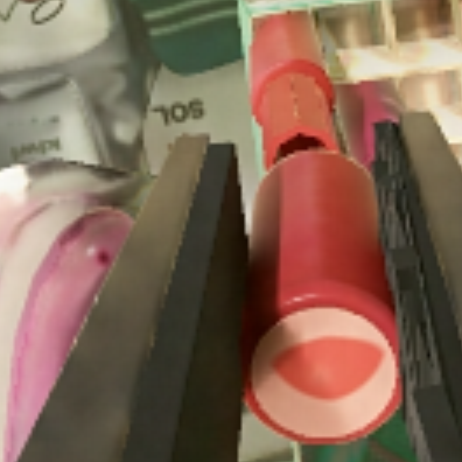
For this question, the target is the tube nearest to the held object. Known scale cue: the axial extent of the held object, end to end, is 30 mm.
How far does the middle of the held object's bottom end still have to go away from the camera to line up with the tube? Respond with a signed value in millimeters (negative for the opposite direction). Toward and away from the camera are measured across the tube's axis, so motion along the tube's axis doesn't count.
+6
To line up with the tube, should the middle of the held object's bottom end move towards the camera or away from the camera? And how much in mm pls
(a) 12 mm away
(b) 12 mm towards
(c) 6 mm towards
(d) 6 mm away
d
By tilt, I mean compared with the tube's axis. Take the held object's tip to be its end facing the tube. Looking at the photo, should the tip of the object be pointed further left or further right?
It should be pointed further left.
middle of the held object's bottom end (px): (317, 208)
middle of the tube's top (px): (302, 161)
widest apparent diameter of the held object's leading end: 129 px
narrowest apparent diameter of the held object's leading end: 119 px
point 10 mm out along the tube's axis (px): (307, 190)
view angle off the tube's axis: 26°
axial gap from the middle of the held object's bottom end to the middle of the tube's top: 26 mm
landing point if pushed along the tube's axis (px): (302, 127)
